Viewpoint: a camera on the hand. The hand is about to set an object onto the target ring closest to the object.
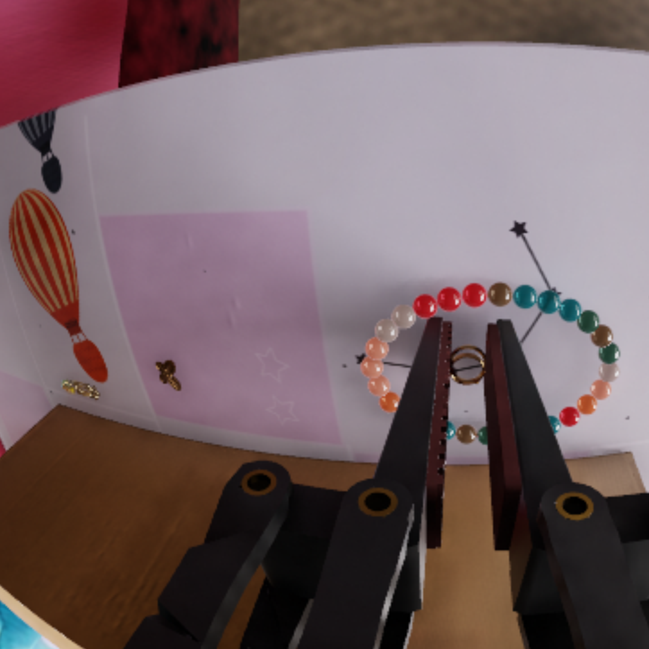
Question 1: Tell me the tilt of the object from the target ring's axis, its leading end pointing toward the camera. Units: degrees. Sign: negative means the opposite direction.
-22.1
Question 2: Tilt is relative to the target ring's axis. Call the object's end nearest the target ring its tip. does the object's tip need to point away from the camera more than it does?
no
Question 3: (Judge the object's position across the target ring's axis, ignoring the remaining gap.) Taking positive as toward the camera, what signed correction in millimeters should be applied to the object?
-6.5 mm
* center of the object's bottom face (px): (466, 363)
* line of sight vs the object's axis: 10.9°
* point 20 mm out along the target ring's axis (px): (468, 408)
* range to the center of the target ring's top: 14.9 cm
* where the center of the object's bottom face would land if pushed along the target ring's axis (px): (466, 356)
